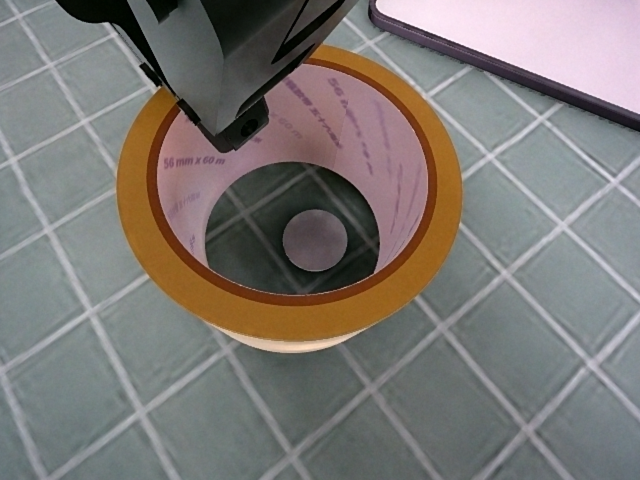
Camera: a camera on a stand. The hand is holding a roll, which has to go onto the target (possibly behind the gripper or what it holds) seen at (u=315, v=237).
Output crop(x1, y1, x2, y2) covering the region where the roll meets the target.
crop(80, 20, 470, 410)
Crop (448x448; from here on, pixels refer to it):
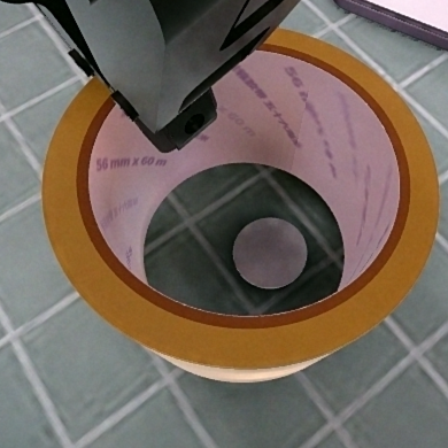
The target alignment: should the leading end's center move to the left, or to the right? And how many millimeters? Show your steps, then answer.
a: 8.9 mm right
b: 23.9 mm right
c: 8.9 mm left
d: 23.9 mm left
Leading end at (246, 247), target at (270, 249)
Gap along the axis ≈ 4.8 mm
Pushed straight on, it lands at (247, 252)
Its miss has a component of 23.4 px to the left
Scale that way ≈ 2.63 px/mm
Offset = 23.4 / 2.63 = 8.9 mm
=> a
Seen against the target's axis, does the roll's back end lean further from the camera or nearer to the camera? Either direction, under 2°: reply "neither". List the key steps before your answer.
Leading end at (246, 247)
50 mm back along its center line: (249, 173)
If it were straight, that would be at (233, 178)
The difference has a component of 3.8 px further from the camera
At about 3.53 px/mm, that's 3.8 / 3.53 = 1.1 mm
Its back end leans asin(1.1 / 50) = 1° that way, so its leading end points nearer to the camera
=> neither
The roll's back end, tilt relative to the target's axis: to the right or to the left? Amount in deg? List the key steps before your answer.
Leading end at (246, 247)
50 mm back along its center line: (249, 173)
If it were straight, that would be at (233, 178)
The difference has a component of 16.0 px to the right
At about 4.03 px/mm, that's 16.0 / 4.03 = 4.0 mm
Its back end leans asin(4.0 / 50) = 5° that way, so its leading end points to the left
=> 5° right
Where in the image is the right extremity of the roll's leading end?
(369, 239)
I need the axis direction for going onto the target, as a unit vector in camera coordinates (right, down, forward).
[-0.01, 0.33, 0.94]
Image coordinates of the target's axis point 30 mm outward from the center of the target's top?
(269, 216)
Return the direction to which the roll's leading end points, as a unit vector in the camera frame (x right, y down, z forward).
[-0.09, 0.36, 0.93]
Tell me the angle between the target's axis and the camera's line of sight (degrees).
20
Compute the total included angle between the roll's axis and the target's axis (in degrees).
5
